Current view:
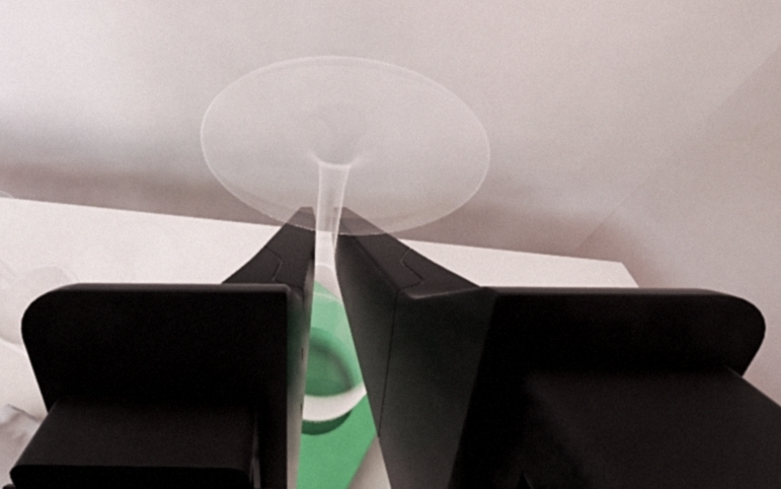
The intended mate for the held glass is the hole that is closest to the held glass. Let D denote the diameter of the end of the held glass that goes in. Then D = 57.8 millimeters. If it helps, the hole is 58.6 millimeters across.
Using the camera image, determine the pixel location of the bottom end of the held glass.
(312, 350)
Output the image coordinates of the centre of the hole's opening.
(310, 375)
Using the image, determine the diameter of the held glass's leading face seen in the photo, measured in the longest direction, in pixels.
129 px
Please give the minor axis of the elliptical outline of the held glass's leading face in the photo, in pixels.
116 px
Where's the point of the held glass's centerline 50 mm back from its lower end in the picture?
(319, 302)
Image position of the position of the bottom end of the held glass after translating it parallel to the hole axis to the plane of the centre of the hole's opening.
(307, 392)
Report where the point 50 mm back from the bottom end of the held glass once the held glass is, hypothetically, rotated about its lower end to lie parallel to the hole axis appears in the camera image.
(319, 300)
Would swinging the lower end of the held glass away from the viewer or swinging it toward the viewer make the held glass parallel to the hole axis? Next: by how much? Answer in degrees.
toward, 1.0 degrees
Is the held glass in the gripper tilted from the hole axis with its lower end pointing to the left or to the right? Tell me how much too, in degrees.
left, 0.2 degrees
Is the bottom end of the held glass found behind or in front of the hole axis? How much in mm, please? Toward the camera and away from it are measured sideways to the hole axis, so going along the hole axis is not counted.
in front, 9.6 mm
